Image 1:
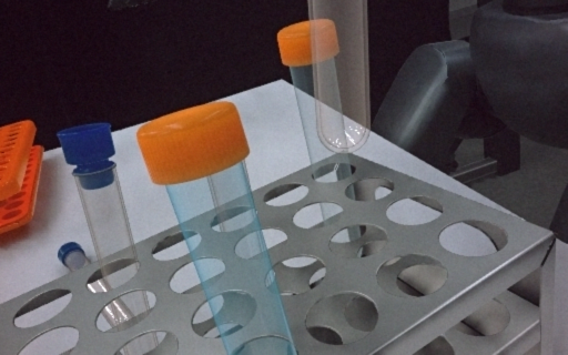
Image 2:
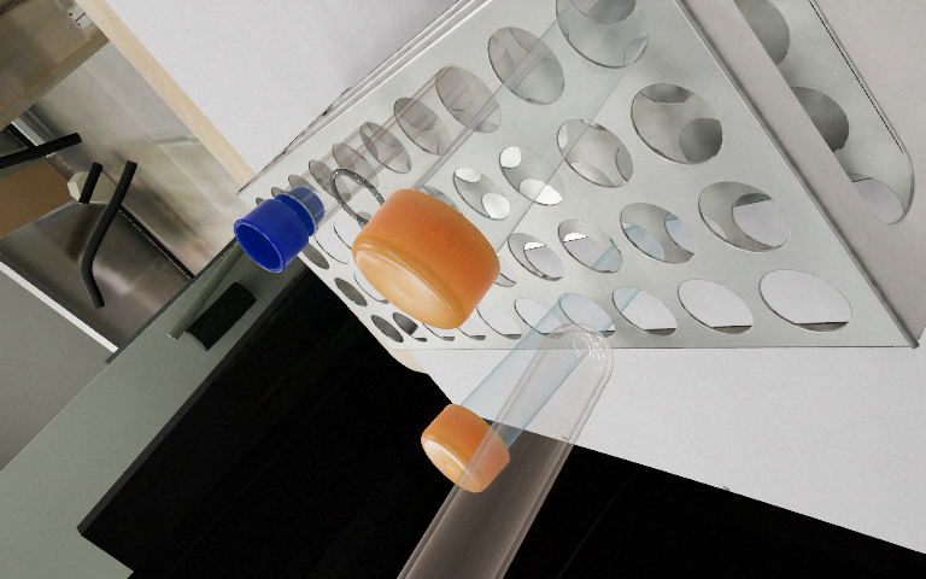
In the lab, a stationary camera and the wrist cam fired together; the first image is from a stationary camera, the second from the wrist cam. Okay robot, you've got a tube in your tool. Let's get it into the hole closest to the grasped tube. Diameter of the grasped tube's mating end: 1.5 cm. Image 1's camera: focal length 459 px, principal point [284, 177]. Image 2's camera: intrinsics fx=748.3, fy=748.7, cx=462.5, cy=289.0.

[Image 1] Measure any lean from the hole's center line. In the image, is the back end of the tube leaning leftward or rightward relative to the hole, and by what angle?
Rightward, 6°
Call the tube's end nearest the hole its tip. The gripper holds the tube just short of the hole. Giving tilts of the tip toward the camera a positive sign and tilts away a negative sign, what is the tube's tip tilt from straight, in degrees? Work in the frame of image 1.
+5°
